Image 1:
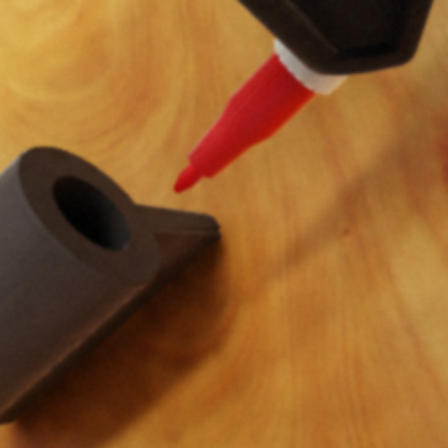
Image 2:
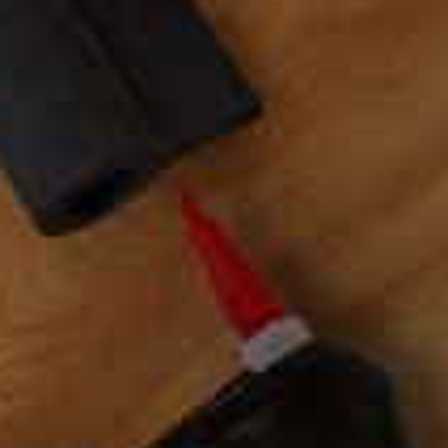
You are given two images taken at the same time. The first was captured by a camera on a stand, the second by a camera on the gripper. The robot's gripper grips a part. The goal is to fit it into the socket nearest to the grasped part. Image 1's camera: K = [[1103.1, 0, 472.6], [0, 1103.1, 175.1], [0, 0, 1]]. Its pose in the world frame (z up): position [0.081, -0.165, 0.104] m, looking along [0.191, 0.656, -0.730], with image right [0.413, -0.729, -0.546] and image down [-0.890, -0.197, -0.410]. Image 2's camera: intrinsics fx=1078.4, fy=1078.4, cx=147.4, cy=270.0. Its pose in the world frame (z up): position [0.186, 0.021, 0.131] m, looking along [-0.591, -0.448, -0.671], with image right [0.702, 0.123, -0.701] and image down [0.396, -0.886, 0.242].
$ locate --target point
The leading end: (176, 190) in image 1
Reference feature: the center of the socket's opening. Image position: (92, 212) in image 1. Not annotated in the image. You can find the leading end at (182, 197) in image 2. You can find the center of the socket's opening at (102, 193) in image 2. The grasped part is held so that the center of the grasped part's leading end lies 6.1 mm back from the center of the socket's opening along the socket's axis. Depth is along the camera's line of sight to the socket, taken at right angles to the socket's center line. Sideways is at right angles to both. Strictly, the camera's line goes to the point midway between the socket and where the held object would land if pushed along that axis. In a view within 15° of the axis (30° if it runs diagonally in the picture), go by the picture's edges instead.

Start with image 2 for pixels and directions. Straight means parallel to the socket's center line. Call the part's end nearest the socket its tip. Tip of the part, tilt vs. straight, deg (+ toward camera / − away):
-2°
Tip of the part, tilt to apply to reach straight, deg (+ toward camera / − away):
2°
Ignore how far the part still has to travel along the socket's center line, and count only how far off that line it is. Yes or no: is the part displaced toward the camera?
No
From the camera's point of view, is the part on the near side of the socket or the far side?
The far side.
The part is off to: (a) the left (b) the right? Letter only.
b
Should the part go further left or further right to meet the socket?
left
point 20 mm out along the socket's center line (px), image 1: (203, 110)
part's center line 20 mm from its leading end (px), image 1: (279, 89)
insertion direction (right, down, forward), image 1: [-0.75, 0.63, 0.20]
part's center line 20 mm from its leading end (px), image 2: (253, 309)
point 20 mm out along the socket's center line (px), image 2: (173, 306)
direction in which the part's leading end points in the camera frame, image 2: [-0.50, -0.82, 0.27]
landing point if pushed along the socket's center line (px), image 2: (161, 165)
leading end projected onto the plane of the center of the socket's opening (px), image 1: (144, 219)
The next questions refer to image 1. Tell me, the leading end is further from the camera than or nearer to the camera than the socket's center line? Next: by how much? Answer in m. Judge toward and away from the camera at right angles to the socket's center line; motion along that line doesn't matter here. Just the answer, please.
further, 0.0091 m
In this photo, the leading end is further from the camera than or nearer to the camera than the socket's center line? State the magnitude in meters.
further, 0.0091 m
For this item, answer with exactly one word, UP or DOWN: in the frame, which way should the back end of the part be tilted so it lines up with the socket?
DOWN
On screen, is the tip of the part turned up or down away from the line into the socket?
down
